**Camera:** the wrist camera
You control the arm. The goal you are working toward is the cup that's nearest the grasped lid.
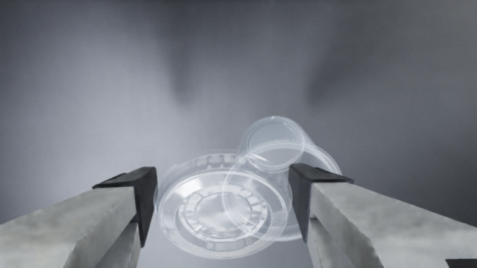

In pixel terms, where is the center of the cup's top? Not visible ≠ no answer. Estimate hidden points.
[282, 195]
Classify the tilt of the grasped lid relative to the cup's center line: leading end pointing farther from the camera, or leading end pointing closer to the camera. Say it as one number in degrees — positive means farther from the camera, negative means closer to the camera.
-9
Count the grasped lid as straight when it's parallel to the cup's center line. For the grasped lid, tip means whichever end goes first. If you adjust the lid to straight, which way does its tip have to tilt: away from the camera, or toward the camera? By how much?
Away from the camera, 9 degrees
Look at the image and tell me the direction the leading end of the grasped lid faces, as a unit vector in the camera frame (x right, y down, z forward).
[-0.04, -0.61, 0.79]
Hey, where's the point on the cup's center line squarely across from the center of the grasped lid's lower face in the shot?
[283, 202]
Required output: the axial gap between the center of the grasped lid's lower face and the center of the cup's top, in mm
4.4
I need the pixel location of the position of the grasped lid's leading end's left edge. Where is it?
[154, 207]
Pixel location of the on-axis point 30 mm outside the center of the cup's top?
[291, 255]
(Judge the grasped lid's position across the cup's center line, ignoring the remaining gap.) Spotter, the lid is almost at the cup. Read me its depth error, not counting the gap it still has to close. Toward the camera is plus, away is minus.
+1.6 mm
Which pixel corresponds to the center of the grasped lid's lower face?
[223, 202]
